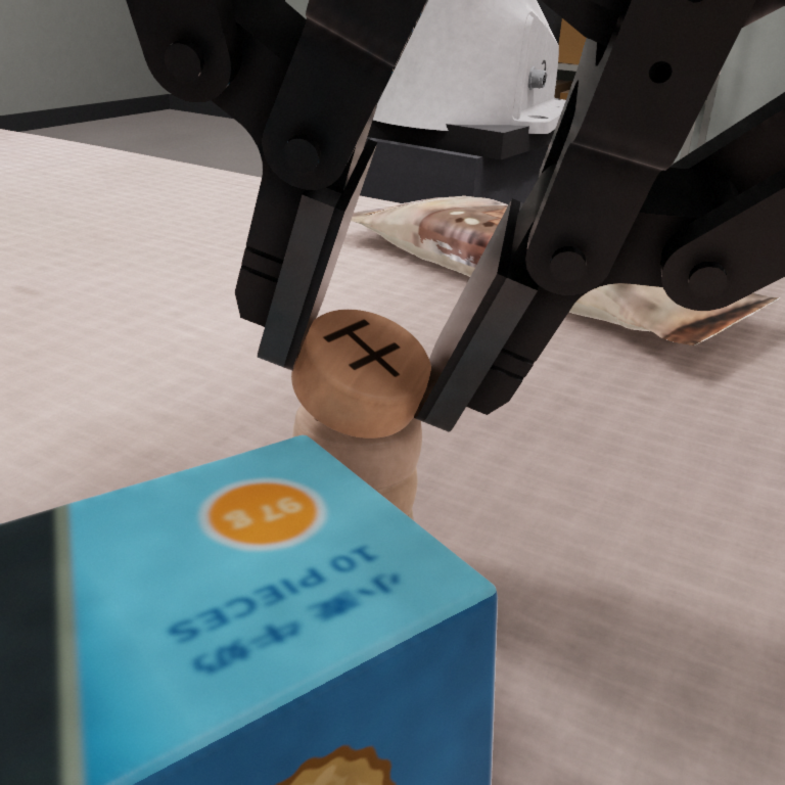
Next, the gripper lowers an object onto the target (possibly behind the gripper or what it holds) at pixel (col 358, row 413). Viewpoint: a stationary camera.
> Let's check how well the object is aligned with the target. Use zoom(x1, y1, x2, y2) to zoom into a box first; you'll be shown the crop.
zoom(180, 290, 460, 570)
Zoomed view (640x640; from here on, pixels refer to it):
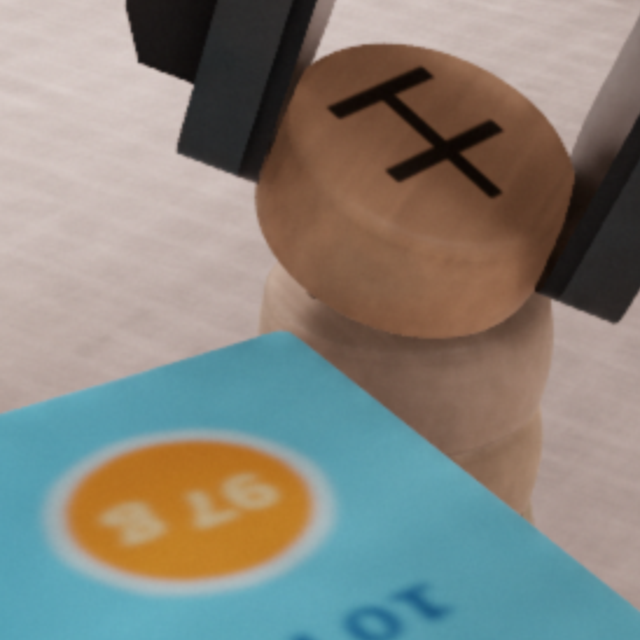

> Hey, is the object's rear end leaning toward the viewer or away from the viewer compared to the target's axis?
Toward

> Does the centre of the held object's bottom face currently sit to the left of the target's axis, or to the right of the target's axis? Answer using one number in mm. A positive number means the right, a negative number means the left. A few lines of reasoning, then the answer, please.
Bottom at [395, 231], target at [408, 281]
Gap along the axis ≈ 5.7 mm
Pushed straight on, it lands at [393, 292]
Its miss has a component of 14.4 px to the left
Scale that way ≈ 11.88 px/mm
Offset = 14.4 / 11.88 = 1.2 mm
So: -1.2

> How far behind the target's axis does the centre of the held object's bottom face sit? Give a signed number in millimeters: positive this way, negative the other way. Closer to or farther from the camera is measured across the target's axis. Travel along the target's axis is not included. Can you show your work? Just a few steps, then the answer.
Bottom at [395, 231], target at [408, 281]
Gap along the axis ≈ 5.7 mm
Pushed straight on, it lands at [393, 292]
Its miss has a component of 11.5 px toward the viewer
Scale that way ≈ 5.63 px/mm
Offset = 11.5 / 5.63 = 2.0 mm
So: -2.0

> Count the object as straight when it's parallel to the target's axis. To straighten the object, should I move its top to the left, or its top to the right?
Top to the left

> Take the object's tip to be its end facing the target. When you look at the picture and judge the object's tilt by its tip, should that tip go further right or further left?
The tip should go further right.

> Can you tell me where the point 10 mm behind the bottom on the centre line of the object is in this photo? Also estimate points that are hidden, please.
[433, 144]

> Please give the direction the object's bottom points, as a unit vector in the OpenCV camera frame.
[-0.33, 0.69, 0.65]

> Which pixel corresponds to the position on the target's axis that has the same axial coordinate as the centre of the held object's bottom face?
[411, 221]

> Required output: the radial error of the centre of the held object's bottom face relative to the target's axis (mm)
2.4
